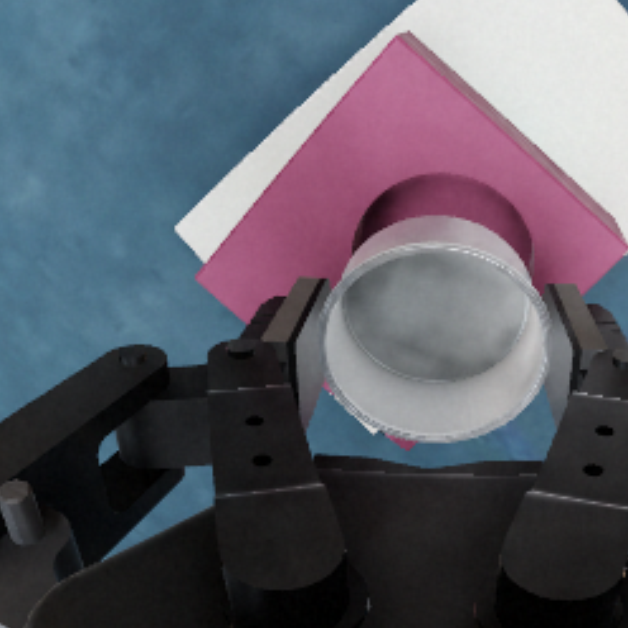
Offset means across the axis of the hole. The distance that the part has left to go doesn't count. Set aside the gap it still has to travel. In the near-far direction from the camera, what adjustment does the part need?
Move it nearer the camera.

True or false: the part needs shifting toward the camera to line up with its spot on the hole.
True

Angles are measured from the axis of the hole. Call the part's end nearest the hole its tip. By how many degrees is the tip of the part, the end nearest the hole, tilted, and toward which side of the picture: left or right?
5° to the left
